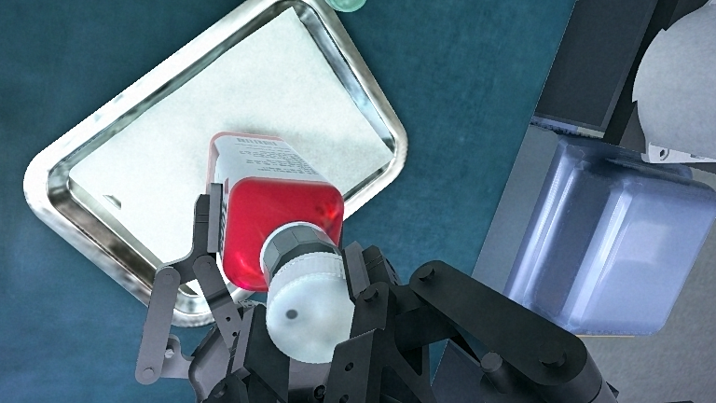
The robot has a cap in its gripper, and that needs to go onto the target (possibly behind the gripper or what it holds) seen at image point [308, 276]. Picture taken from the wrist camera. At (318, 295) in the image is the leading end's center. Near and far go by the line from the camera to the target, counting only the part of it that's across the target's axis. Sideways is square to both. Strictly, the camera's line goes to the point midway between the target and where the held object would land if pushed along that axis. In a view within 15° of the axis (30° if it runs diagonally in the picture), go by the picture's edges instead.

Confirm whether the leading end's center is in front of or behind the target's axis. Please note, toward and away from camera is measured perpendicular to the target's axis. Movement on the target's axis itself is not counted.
Behind
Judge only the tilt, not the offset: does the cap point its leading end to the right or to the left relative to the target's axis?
Right
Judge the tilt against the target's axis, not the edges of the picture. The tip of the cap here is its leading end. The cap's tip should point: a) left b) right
a
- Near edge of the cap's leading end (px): (297, 255)
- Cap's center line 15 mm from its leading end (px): (320, 317)
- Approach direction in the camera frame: [-0.36, -0.33, 0.87]
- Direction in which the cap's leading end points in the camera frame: [-0.13, -0.36, 0.92]
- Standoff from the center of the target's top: 0.0133 m
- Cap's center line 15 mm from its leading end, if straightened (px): (329, 315)
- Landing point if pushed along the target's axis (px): (309, 280)
